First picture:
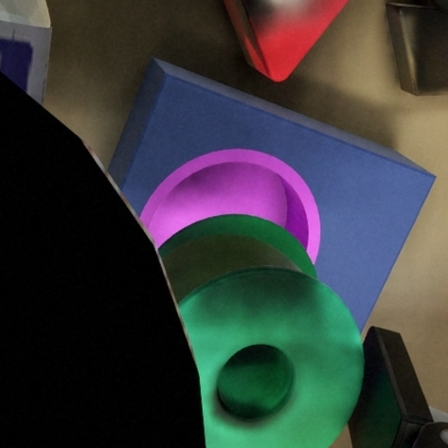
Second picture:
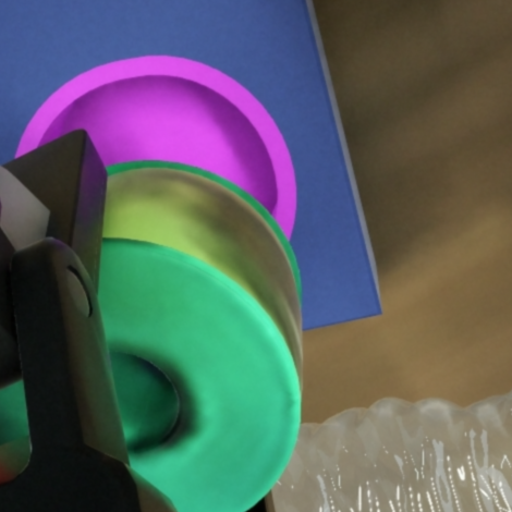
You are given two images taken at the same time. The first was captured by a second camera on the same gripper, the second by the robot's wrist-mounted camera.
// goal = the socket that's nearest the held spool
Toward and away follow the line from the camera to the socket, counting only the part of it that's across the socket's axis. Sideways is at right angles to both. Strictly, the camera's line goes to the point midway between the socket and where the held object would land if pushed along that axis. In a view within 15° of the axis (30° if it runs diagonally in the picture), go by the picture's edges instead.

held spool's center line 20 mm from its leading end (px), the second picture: (133, 350)
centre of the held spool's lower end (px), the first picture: (226, 307)
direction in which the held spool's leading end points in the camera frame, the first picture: [-0.16, -0.27, 0.95]
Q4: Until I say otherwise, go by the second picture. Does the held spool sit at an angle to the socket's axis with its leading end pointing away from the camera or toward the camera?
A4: toward
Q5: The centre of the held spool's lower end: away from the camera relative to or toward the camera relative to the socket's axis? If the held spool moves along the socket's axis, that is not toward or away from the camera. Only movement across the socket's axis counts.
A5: away
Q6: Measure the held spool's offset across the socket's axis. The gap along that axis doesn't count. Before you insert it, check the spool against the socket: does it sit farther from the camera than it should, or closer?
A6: Farther
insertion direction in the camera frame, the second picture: [0.16, -0.40, 0.90]
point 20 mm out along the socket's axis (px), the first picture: (244, 272)
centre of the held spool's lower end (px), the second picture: (154, 294)
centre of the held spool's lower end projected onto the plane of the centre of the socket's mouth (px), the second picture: (183, 226)
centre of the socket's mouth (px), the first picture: (227, 245)
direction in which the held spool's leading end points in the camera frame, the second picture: [0.16, -0.43, 0.89]
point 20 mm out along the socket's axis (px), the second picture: (132, 230)
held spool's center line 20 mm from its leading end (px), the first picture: (242, 344)
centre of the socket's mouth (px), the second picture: (150, 198)
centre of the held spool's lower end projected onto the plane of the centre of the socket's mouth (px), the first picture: (199, 252)
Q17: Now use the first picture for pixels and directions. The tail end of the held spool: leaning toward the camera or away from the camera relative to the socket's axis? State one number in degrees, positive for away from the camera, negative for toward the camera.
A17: -2
